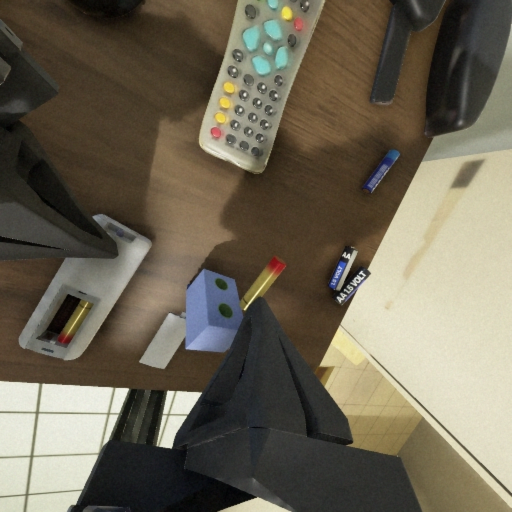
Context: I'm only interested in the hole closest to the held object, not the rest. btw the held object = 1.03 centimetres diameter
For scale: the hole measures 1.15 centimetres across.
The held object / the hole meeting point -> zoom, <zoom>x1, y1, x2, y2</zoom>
<zoom>190, 250, 290, 350</zoom>
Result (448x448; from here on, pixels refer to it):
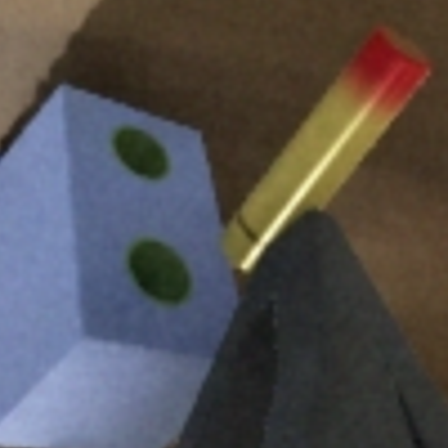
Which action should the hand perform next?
Tilt the held object's back end 7° down in the image and 6° closer to the camera, pivoting on its leading end. Shift the held object 7.9 mm up in the image and 3.6 mm closer to the camera. Then push it straight in.
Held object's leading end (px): (242, 258)
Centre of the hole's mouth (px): (159, 271)
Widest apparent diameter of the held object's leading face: 64 px
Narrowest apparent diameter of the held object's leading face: 32 px
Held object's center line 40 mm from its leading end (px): (388, 68)
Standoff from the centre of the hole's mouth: 11.2 mm
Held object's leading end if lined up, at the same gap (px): (199, 231)
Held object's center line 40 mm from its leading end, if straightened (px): (408, 98)
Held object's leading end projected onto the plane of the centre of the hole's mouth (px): (202, 296)
